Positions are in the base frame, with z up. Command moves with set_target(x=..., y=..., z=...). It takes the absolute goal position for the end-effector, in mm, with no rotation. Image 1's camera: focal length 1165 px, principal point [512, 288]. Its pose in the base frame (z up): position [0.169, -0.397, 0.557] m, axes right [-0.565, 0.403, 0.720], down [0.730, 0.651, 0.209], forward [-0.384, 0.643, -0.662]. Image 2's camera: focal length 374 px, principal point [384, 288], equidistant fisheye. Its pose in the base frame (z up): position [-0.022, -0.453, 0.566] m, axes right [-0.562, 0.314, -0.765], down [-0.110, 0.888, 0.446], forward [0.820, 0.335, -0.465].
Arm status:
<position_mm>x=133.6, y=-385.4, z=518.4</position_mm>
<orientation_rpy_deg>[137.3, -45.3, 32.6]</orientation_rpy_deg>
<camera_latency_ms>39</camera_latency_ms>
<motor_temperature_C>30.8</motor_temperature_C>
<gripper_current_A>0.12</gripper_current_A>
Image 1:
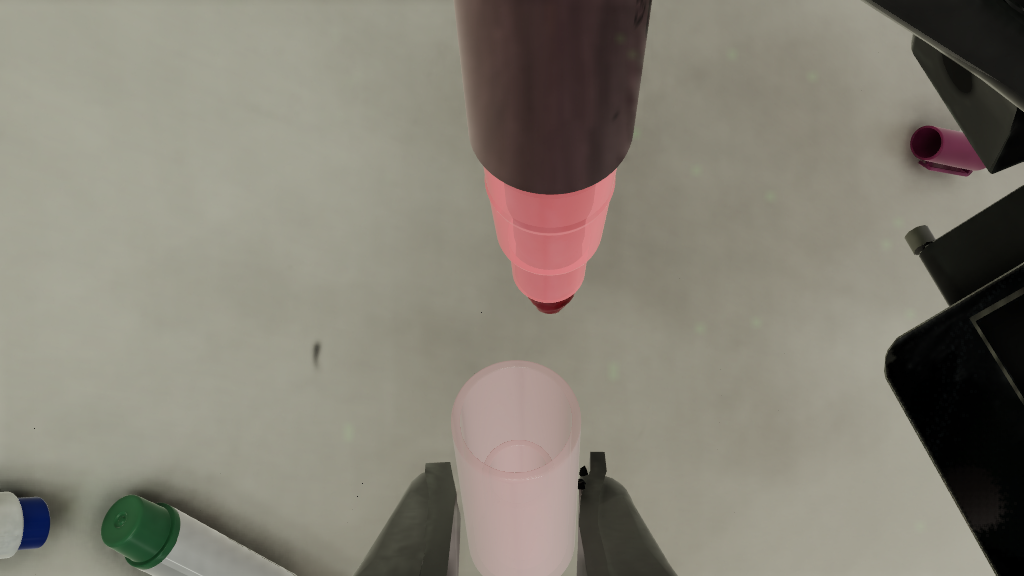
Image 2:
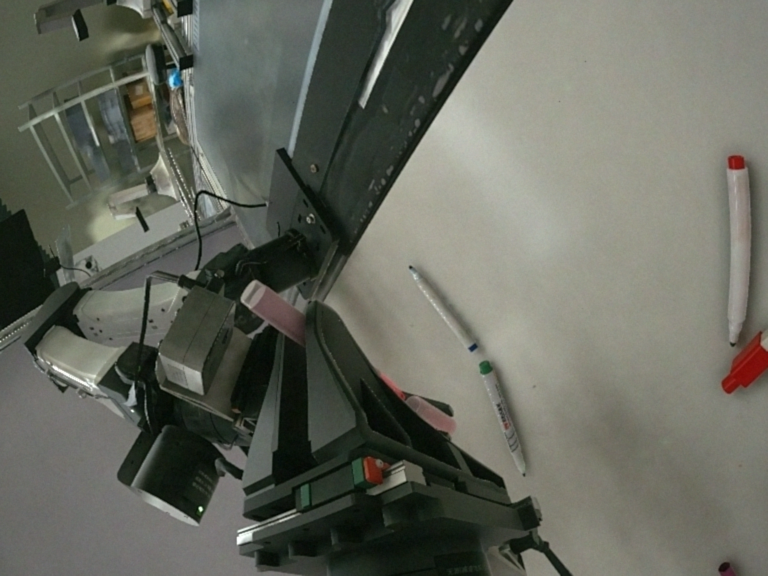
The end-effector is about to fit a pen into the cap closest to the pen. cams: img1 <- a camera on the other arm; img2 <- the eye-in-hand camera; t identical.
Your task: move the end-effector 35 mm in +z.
set_target(x=133.6, y=-385.4, z=553.4)
